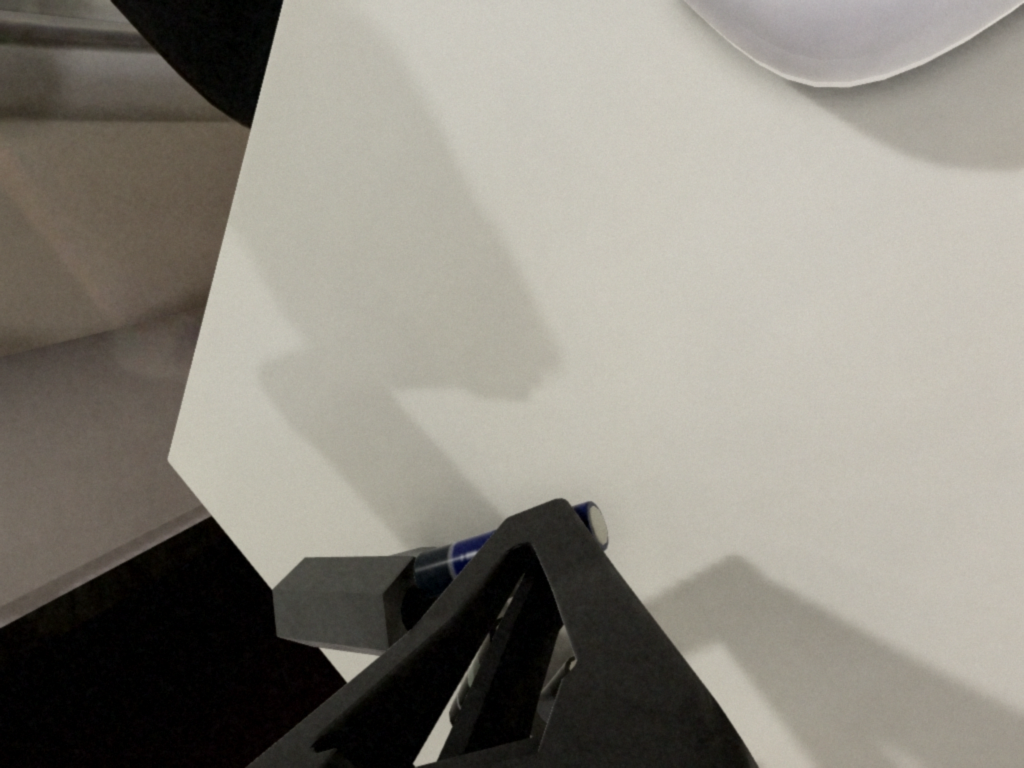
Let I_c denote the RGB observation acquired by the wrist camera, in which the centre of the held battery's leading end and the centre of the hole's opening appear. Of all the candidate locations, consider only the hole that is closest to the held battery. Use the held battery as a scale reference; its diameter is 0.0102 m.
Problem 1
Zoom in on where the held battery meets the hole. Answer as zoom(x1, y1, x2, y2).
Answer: zoom(320, 490, 540, 710)
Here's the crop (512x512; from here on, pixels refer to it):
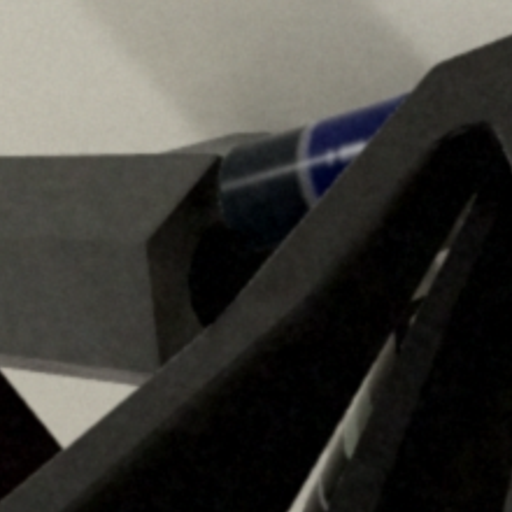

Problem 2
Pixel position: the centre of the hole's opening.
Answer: [234, 276]

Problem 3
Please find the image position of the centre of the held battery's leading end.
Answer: [241, 199]

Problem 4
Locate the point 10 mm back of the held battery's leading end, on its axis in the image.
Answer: [324, 175]

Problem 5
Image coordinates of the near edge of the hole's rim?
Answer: [188, 275]

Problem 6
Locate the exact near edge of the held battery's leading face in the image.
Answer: [207, 194]

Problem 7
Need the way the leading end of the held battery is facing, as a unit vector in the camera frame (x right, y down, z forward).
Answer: [-0.85, 0.35, 0.39]

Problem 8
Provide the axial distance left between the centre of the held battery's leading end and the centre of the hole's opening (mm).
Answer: 3

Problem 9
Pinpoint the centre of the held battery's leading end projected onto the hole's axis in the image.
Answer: [256, 277]

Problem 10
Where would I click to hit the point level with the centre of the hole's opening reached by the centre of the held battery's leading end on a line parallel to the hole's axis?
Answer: [219, 199]

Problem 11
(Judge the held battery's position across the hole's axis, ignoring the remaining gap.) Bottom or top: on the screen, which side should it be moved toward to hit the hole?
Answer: bottom

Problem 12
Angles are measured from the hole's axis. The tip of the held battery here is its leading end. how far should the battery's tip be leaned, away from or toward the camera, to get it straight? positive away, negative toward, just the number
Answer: +10°

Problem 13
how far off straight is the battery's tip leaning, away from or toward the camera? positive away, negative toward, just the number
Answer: -10°

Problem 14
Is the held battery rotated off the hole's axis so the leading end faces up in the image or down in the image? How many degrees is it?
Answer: 14° down

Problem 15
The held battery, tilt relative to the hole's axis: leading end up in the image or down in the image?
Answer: down

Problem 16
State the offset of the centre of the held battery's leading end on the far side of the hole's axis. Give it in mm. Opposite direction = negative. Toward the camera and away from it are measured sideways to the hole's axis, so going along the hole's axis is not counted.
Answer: -3
